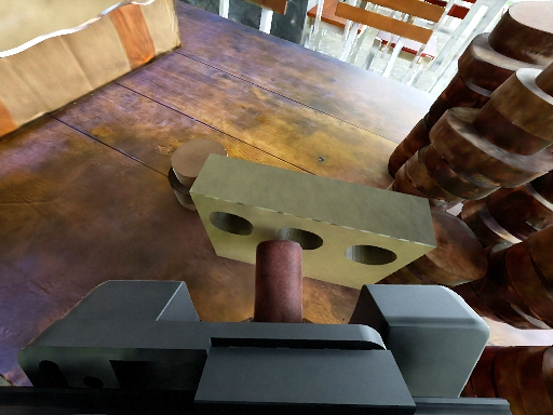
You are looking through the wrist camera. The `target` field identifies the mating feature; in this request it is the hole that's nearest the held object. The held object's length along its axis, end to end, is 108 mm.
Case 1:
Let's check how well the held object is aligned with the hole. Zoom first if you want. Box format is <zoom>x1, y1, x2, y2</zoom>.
<zoom>220, 180, 390, 350</zoom>
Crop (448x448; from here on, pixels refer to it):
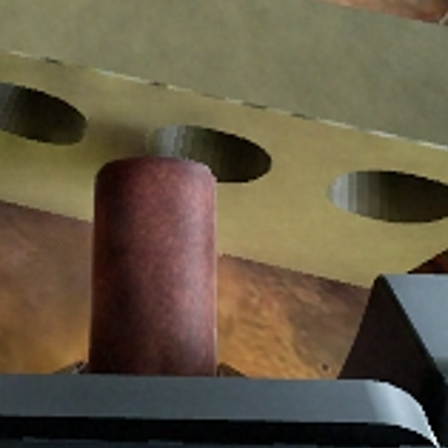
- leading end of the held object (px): (154,163)
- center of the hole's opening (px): (207,156)
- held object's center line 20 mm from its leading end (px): (153,239)
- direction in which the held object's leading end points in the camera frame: [0.02, -0.93, 0.36]
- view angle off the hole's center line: 64°
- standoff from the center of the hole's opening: 5.5 mm
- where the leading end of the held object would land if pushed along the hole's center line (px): (158,146)

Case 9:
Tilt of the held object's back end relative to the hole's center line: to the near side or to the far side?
far side

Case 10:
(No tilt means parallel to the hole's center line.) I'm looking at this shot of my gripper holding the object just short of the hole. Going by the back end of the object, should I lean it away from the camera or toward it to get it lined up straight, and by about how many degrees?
Toward the camera, 13°

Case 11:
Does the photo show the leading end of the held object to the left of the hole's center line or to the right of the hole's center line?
left

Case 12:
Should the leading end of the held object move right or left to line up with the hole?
right

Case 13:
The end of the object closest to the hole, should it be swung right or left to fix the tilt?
It should be swung right.

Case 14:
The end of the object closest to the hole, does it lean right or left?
It leans left.
